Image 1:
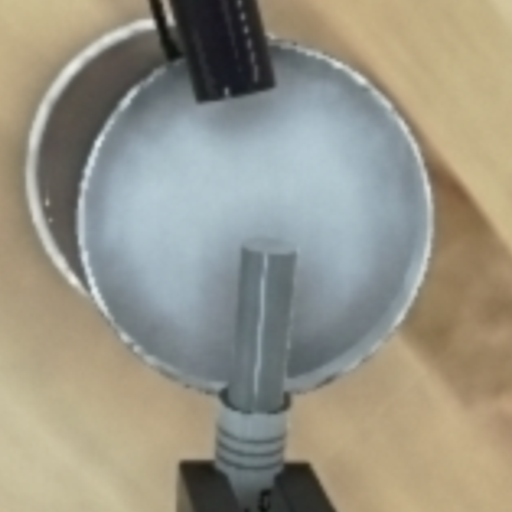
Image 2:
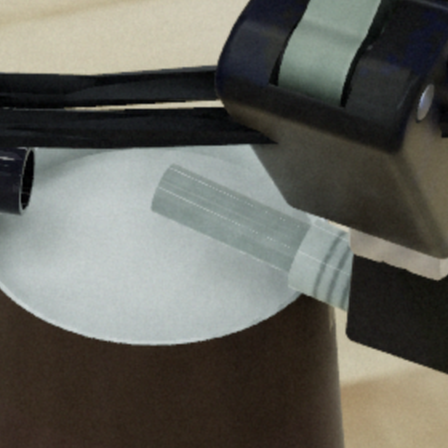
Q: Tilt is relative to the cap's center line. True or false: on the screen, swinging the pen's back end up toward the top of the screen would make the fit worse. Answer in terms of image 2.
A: False

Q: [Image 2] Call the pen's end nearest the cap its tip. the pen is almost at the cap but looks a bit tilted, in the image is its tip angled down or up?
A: its tip is angled up.

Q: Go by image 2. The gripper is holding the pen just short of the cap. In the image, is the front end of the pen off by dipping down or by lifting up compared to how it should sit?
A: up

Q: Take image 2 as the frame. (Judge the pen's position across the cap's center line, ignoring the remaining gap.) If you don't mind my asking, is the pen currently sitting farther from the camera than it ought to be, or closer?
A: closer

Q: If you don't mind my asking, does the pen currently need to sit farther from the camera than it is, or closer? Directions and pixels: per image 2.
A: farther

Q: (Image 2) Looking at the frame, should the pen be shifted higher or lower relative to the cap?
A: Lower

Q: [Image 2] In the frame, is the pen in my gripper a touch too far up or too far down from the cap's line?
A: up

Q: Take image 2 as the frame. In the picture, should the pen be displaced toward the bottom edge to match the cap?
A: Yes

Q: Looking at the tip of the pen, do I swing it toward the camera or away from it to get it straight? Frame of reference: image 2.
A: Toward
